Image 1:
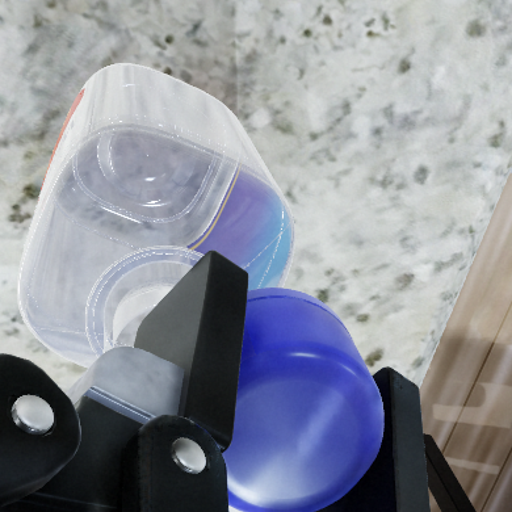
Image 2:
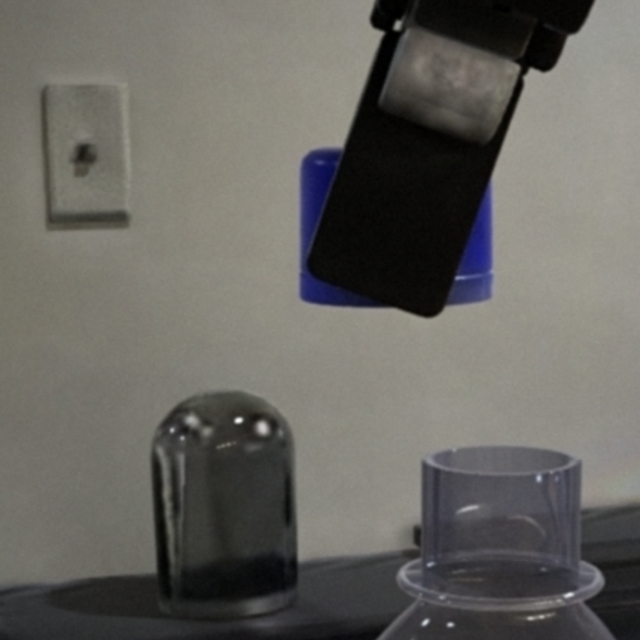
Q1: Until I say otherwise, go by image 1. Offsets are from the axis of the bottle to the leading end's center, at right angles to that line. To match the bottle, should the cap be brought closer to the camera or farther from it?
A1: Farther

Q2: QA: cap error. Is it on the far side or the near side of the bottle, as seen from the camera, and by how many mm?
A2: Near side, 5.6 mm

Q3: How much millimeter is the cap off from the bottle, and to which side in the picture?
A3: 16.8 mm to the right

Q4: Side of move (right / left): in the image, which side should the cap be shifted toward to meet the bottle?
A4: Left
